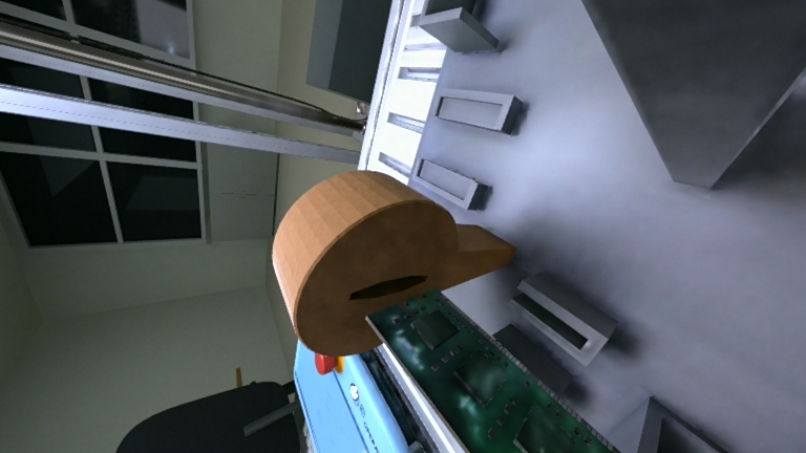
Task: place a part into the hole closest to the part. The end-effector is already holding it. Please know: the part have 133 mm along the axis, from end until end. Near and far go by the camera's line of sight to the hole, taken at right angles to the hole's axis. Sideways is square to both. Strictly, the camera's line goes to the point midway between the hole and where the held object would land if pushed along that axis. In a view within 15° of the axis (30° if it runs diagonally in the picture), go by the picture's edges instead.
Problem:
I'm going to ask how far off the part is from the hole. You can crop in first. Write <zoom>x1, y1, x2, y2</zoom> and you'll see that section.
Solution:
<zoom>250, 113, 590, 453</zoom>
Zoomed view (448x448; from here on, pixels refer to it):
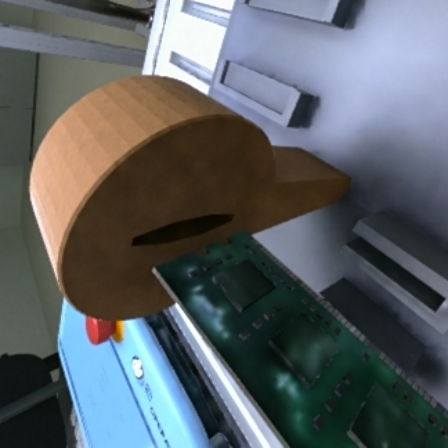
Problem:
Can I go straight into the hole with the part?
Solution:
No. Swing the part's back end 3 deg left and 4 deg closer to the camera, pivoting on its leading end. Move the part 3.3 mm farther from the camera. Then push it straight in.
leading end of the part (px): (205,247)
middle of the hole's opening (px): (189,228)
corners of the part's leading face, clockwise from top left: (153,266), (244,229), (243,232), (152,270)
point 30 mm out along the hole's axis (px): (272,327)
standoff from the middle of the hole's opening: 9.1 mm
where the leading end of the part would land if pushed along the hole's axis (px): (184,222)
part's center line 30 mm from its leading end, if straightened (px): (308,369)
